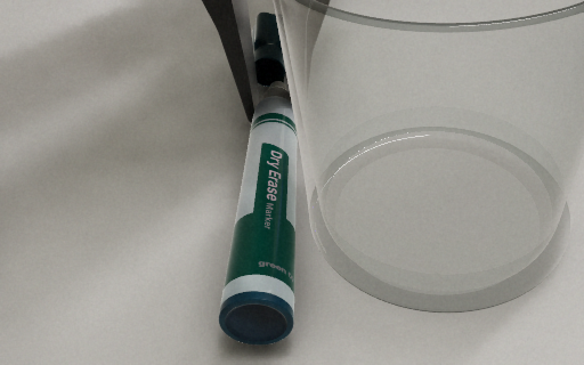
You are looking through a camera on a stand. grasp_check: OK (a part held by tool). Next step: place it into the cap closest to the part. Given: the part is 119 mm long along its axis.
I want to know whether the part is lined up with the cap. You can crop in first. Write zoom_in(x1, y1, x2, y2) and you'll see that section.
zoom_in(210, 20, 330, 140)
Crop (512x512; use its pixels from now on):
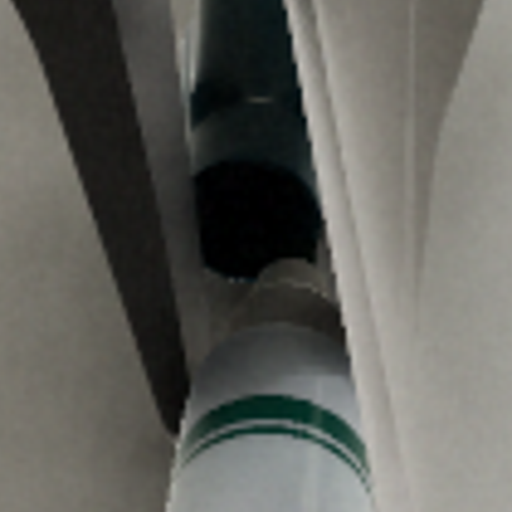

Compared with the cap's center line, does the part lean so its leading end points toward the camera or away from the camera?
Away

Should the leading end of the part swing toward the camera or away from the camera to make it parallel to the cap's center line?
Toward

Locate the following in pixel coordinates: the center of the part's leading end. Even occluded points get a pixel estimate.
x=296, y=251

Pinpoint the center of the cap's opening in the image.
x=248, y=222

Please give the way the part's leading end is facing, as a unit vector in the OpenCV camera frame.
[0.03, -0.65, 0.76]

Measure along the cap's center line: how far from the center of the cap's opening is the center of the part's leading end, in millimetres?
2 mm

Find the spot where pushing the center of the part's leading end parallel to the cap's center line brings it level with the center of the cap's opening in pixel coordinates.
x=297, y=239
